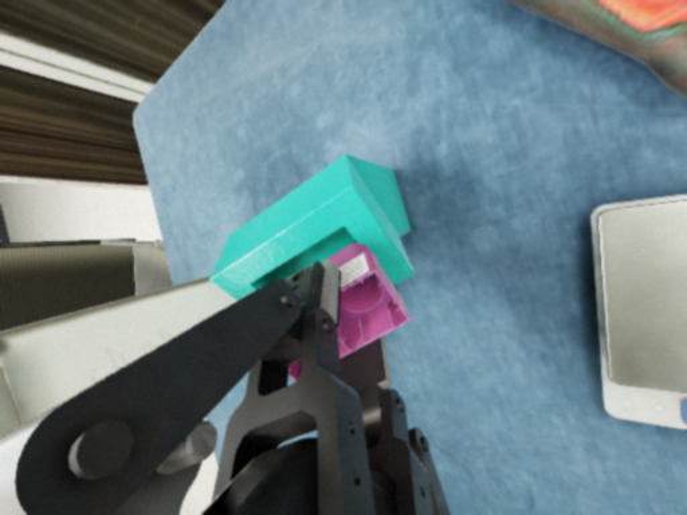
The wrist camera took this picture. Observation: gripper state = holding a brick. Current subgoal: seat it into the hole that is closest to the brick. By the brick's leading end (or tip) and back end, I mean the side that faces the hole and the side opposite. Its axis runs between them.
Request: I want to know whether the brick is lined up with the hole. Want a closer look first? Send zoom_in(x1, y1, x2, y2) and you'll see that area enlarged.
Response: zoom_in(180, 170, 470, 460)
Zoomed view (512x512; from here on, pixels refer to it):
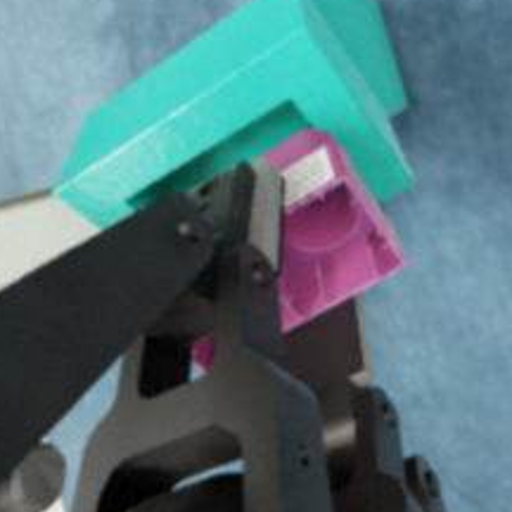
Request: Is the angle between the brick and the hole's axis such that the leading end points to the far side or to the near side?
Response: Far side
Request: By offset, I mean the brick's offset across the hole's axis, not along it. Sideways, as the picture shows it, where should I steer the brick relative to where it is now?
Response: Further left
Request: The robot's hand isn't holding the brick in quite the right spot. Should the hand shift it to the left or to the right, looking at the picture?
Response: It should shift it to the left.
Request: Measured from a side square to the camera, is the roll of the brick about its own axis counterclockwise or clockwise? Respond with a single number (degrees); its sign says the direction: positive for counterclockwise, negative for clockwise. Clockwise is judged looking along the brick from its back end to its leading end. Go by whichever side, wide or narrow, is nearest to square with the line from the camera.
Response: +31
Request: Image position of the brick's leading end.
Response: [264, 202]
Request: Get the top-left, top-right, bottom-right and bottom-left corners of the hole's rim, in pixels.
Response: [123, 200], [290, 97], [348, 171], [191, 257]
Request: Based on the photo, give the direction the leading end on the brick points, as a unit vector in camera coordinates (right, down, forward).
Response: [-0.08, -0.45, 0.89]
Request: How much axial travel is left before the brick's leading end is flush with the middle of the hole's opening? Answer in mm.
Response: 6.2 mm
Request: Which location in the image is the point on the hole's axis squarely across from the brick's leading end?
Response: [235, 199]
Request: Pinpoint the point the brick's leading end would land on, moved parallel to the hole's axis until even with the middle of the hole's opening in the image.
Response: [263, 189]
